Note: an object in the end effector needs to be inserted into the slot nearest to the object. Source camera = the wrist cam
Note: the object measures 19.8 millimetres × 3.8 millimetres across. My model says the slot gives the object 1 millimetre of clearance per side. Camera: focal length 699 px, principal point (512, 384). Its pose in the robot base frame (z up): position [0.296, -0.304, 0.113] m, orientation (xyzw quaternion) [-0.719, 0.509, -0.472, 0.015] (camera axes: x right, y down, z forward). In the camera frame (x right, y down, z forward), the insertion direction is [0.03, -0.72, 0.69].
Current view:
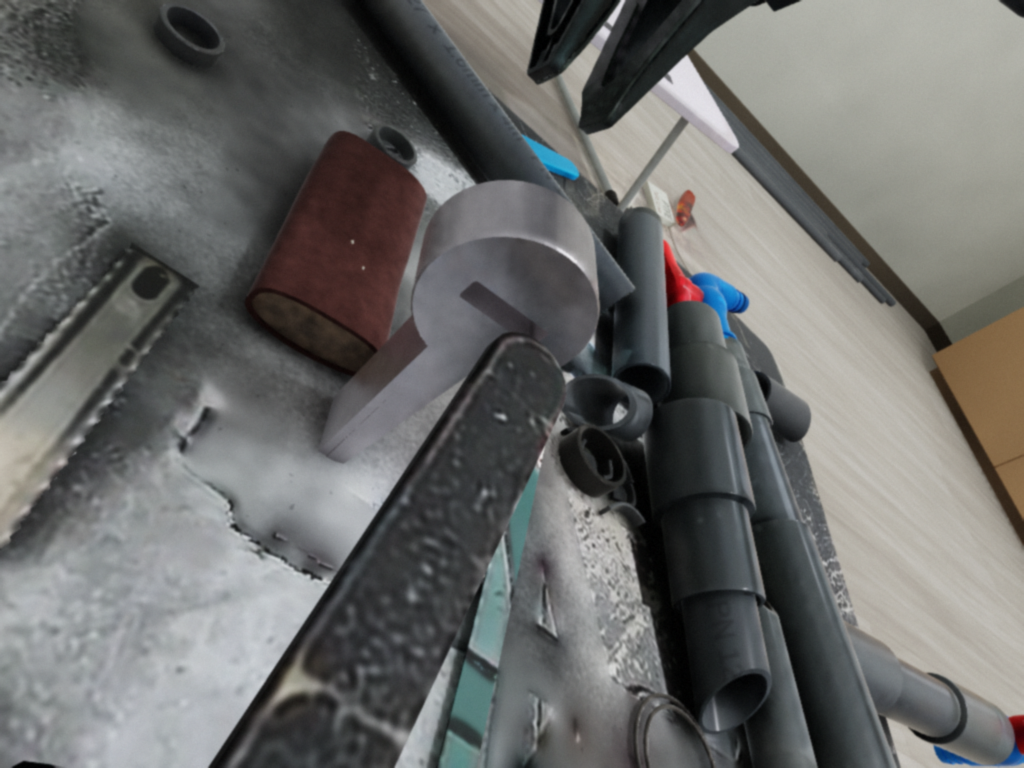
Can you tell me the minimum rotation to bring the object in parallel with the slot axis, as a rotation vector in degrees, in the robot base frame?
[0, 7, 18]
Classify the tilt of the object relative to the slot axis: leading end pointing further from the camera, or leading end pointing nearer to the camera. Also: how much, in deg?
Further, 7 deg
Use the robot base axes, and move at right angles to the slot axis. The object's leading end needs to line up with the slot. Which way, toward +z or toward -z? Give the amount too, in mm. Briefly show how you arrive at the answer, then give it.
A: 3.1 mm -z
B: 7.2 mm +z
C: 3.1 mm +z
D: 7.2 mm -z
Move to the right ≈ -8.0 mm, along [0.00, -0.76, 0.65]
Move further from the camera ≈ -2.7 mm, along [0.00, -0.65, -0.76]
z: -8.0 × 0.65 + -2.7 × -0.76 = -3.1 mm
So: A
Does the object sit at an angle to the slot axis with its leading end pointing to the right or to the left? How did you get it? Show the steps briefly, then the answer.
Leading end at (540, 349)
50 mm back along its center line: (445, 520)
If it were straight, that would be at (538, 555)
The difference has a component of 94.1 px to the left
At about 6.06 px/mm, that's 94.1 / 6.06 = 15.5 mm
Its back end leans asin(15.5 / 50) = 18° that way, so its leading end points to the right
So: Right
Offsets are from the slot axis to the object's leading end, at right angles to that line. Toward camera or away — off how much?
2.7 mm away from the camera.
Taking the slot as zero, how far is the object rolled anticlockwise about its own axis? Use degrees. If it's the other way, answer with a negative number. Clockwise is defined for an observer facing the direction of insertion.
3
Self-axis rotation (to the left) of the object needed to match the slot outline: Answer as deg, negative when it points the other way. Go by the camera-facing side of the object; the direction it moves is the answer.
-3
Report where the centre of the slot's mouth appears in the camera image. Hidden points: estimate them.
(504, 315)
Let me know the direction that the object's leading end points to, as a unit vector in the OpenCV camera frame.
[0.34, -0.59, 0.73]
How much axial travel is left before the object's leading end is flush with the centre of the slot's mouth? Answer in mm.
8.0 mm
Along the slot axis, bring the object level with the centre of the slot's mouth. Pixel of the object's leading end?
(540, 325)
